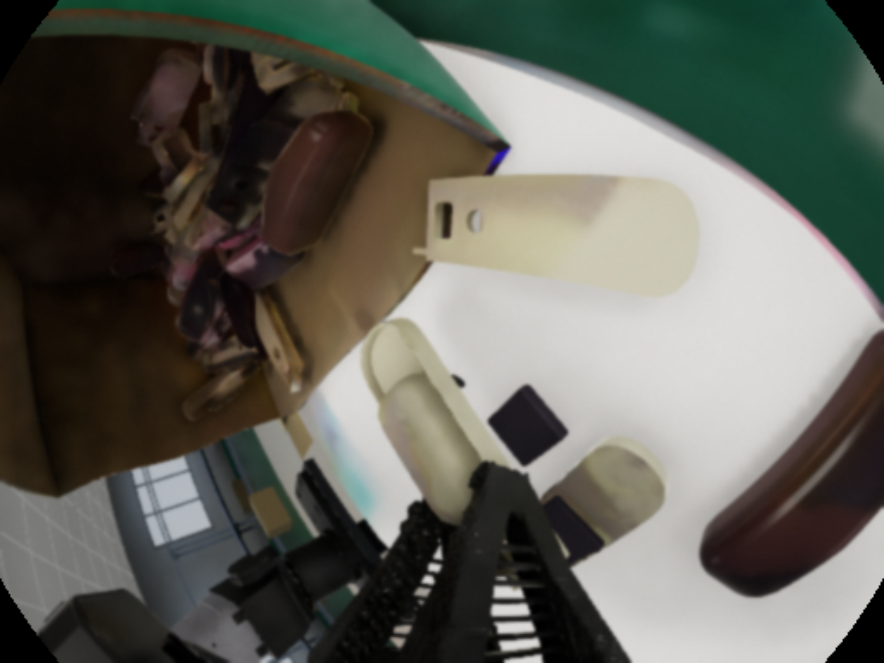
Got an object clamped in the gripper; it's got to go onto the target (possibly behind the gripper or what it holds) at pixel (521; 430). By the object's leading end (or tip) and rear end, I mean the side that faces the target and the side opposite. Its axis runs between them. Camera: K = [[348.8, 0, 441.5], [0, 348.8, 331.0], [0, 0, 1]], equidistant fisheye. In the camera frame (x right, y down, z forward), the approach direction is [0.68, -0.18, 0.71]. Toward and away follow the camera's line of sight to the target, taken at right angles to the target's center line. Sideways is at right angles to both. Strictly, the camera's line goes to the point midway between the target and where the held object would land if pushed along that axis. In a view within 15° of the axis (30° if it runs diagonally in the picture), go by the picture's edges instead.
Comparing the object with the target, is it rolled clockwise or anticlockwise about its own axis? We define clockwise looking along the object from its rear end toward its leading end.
clockwise
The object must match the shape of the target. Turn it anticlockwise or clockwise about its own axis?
anticlockwise
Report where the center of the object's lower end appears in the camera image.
(463, 458)
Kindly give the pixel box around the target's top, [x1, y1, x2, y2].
[484, 387, 563, 469]
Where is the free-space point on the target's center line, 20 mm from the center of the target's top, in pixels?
(493, 451)
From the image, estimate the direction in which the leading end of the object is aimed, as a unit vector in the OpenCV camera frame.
[0.68, -0.19, 0.71]
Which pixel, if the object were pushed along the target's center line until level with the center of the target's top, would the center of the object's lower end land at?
(515, 421)
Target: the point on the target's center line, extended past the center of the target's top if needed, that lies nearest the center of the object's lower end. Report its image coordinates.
(470, 468)
